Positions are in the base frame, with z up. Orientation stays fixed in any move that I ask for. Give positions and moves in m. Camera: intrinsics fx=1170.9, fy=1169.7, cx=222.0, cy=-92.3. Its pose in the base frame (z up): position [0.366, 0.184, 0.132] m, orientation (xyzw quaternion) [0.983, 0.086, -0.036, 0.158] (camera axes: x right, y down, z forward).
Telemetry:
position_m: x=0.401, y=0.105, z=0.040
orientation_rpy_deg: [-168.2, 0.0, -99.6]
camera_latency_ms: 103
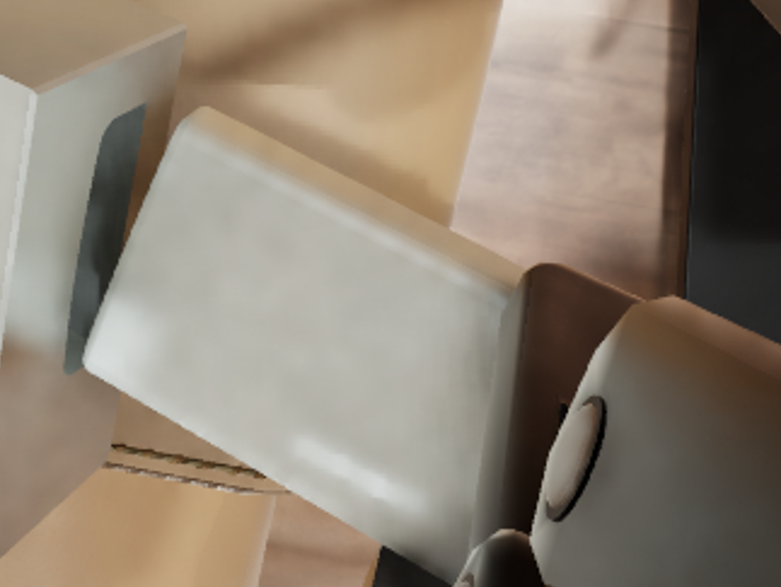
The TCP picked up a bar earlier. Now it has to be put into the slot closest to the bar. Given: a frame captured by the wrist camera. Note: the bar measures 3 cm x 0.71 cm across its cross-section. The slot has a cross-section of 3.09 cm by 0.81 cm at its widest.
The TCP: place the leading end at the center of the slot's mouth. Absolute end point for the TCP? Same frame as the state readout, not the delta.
x=0.398, y=0.103, z=0.040
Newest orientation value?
[-168.2, 0.0, -99.6]
